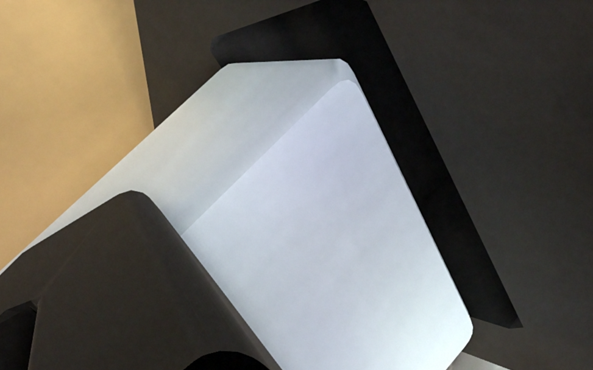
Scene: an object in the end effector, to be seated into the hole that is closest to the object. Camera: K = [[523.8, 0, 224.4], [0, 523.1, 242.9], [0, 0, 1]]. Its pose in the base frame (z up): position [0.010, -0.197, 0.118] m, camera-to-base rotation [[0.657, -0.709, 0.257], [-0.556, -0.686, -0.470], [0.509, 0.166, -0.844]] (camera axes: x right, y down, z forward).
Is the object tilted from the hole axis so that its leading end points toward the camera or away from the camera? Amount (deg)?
toward, 3.8°
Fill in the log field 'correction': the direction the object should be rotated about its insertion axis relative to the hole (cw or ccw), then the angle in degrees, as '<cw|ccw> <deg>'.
ccw 4.0
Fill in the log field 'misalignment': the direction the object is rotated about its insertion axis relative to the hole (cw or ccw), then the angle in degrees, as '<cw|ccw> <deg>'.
cw 4.0
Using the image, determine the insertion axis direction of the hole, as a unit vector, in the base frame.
[1.00, 0.00, 0.00]
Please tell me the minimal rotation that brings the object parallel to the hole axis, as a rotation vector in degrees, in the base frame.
[0, 4, 0]
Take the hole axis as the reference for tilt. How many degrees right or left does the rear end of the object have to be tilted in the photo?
2.4° right.
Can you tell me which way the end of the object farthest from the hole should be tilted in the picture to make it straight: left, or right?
Right
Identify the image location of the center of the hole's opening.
(363, 186)
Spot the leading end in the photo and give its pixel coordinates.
(363, 194)
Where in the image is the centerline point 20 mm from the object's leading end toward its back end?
(263, 299)
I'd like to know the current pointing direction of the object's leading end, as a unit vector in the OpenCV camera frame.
[0.69, -0.70, 0.19]
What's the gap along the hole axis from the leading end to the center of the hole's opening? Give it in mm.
1.1 mm
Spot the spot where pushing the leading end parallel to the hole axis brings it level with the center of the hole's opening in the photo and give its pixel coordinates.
(367, 189)
